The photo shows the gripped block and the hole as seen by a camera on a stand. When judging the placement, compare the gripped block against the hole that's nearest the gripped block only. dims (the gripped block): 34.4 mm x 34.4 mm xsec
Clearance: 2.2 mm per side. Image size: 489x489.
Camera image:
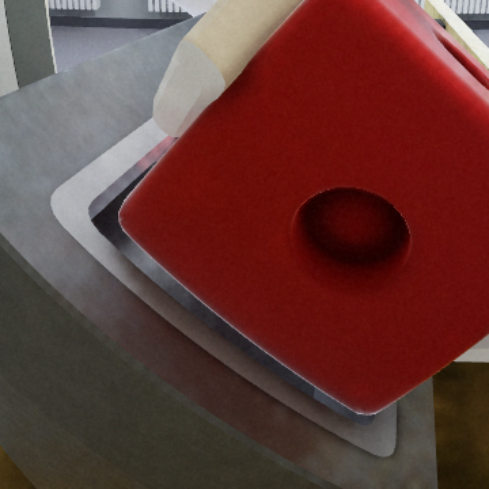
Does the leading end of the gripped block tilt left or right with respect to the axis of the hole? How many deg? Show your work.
Leading end at (273, 258)
30 mm back along its center line: (444, 96)
If it were straight, that would be at (443, 96)
The difference has a component of 0.4 px right
At about 9.05 px/mm, that's 0.4 / 9.05 = 0.0 mm
Its tail end leans asin(0.0 / 30) = 0° that way
So: 0°
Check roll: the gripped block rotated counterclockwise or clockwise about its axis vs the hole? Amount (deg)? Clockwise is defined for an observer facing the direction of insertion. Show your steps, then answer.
Across its leading end, its midline runs from (171, 165) to (375, 336)
Matched to the hole, that would run from (169, 166) to (375, 333)
So it's rolled about 2° clockwise
So: 2° clockwise
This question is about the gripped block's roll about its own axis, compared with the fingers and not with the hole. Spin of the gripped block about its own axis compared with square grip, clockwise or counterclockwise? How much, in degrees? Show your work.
Across its leading end, its midline runs from (171, 165) to (375, 336)
Square in the fingers, that would run from (170, 165) to (375, 334)
So it's rolled about 1° clockwise
So: 1° clockwise
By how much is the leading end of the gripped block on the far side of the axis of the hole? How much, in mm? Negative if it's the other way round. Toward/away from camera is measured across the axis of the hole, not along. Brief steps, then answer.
Leading end at (273, 258), hole at (269, 246)
Gap along the axis ≈ 1.0 mm
Pushed straight in, it lands at (268, 262)
Its miss has a component of 11.8 px toward the camera
Scale that way ≈ 4.17 px/mm
Offset = 11.8 / 4.17 = 2.8 mm
So: -2.8
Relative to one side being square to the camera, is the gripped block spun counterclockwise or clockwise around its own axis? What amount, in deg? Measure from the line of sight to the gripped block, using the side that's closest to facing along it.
12° counterclockwise
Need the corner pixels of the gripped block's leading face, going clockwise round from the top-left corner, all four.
(104, 223), (216, 125), (382, 270), (365, 427)
